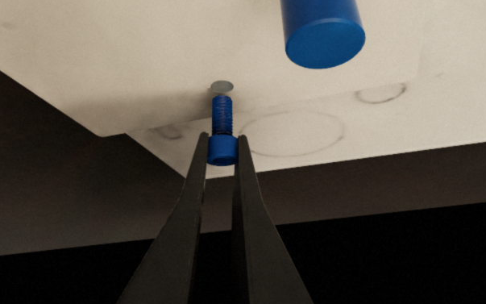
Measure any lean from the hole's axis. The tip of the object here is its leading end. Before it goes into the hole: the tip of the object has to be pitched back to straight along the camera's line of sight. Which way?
Away from the lens
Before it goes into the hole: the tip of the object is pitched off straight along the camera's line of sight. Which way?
Toward the lens
